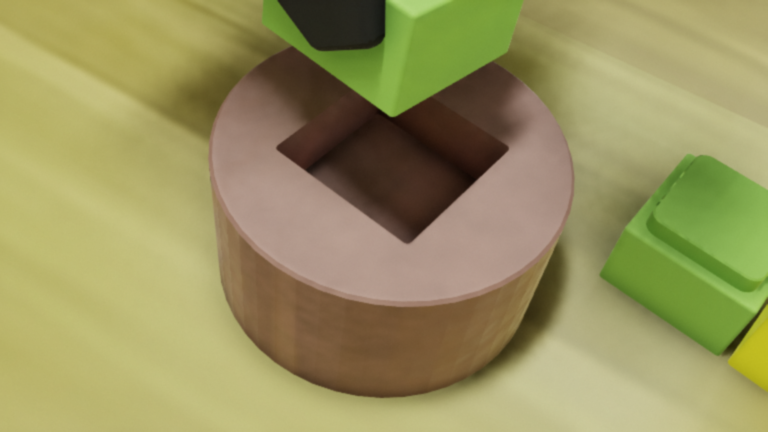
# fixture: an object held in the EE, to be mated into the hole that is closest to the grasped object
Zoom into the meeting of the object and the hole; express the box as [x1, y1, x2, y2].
[150, 0, 570, 420]
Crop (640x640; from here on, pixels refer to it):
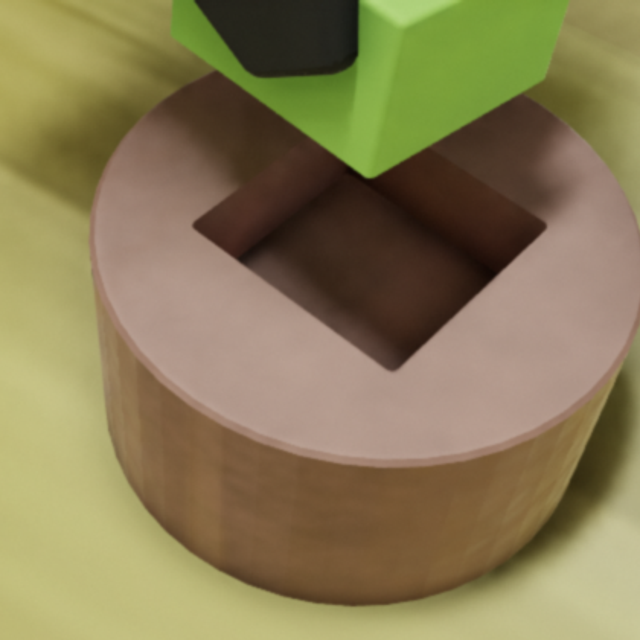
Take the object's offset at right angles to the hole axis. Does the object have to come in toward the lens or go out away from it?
in
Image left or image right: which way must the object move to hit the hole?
Image right
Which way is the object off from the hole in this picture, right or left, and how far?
Left, 5 mm
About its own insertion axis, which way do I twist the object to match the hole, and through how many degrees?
Counterclockwise, through 4 degrees.
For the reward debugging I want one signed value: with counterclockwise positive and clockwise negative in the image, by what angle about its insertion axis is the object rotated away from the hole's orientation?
-4°
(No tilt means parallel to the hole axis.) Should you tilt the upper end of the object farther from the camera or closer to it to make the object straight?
closer
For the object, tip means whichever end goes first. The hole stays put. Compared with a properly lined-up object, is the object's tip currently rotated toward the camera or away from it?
The tip is rotated 6° toward the camera.
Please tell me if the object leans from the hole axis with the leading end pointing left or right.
left
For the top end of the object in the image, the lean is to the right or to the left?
right
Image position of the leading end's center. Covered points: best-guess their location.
[360, 58]
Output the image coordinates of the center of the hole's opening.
[373, 225]
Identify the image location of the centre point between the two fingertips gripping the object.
[402, 28]
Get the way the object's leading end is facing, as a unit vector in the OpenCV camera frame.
[-0.16, 0.68, 0.71]
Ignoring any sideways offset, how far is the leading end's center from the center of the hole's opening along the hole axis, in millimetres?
25 mm
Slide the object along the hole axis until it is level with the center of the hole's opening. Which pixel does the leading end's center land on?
[341, 203]
